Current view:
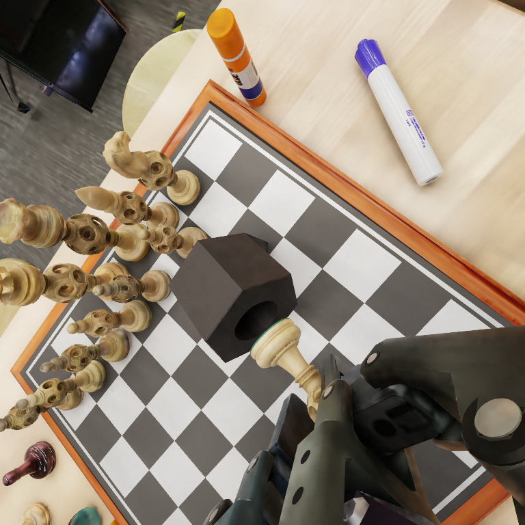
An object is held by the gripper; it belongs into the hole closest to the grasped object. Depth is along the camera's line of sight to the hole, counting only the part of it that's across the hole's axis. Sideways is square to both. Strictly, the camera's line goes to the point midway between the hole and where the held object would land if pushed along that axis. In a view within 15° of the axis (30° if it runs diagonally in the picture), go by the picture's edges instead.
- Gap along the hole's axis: 12 mm
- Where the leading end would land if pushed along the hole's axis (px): (257,320)
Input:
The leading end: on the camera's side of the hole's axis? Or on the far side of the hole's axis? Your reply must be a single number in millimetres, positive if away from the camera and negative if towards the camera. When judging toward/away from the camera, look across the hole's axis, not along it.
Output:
-1
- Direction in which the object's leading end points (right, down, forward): [-0.64, -0.62, 0.46]
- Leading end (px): (270,335)
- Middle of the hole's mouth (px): (257,320)
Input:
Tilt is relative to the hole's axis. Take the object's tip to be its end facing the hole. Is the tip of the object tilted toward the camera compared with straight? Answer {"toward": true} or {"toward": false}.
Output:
{"toward": true}
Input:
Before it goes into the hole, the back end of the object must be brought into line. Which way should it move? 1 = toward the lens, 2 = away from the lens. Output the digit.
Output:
1
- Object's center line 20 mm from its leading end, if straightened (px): (296,365)
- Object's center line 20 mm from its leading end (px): (297,366)
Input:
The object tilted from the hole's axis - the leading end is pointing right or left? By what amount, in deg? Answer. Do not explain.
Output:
0 degrees
